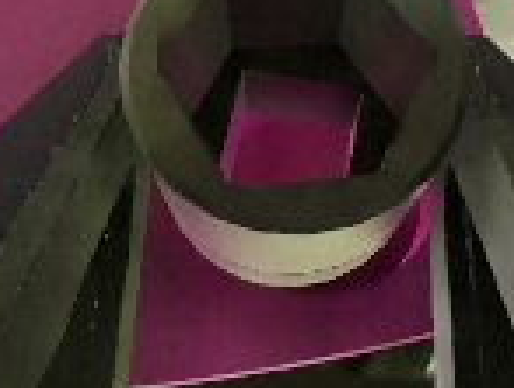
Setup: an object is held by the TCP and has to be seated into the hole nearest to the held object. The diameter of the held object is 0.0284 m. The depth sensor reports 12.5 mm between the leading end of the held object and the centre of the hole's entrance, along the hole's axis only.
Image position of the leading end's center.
(288, 169)
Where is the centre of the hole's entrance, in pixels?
(321, 177)
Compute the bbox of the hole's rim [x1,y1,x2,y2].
[199, 65, 442, 294]
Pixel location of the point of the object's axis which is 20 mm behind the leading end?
(291, 122)
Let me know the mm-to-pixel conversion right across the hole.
7.8
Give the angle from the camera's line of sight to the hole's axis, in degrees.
11
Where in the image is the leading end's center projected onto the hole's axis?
(325, 157)
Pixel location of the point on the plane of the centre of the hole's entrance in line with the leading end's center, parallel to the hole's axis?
(288, 188)
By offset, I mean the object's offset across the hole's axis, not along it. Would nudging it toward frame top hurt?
No
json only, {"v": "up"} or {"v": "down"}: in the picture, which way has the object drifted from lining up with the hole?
{"v": "down"}
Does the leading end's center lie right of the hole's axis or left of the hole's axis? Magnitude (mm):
4 mm left
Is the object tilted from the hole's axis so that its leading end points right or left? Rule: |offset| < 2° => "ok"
ok
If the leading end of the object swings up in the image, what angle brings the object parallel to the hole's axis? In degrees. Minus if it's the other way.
2
